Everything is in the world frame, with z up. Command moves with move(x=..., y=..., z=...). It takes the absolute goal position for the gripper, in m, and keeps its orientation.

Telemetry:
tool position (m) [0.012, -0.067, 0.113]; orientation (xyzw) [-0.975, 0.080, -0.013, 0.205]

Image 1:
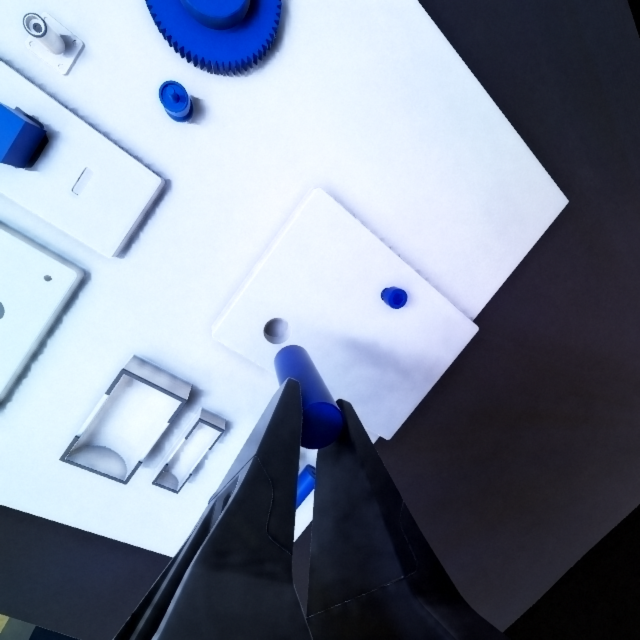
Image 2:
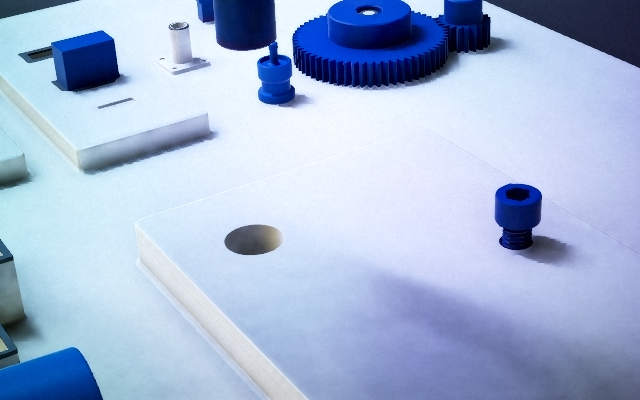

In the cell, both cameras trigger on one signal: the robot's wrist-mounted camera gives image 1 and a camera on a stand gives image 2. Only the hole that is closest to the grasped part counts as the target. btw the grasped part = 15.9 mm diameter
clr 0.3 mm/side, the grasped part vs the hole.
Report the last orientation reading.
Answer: [-0.975, 0.080, -0.013, 0.205]

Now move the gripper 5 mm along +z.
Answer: move(x=0.012, y=-0.067, z=0.118)
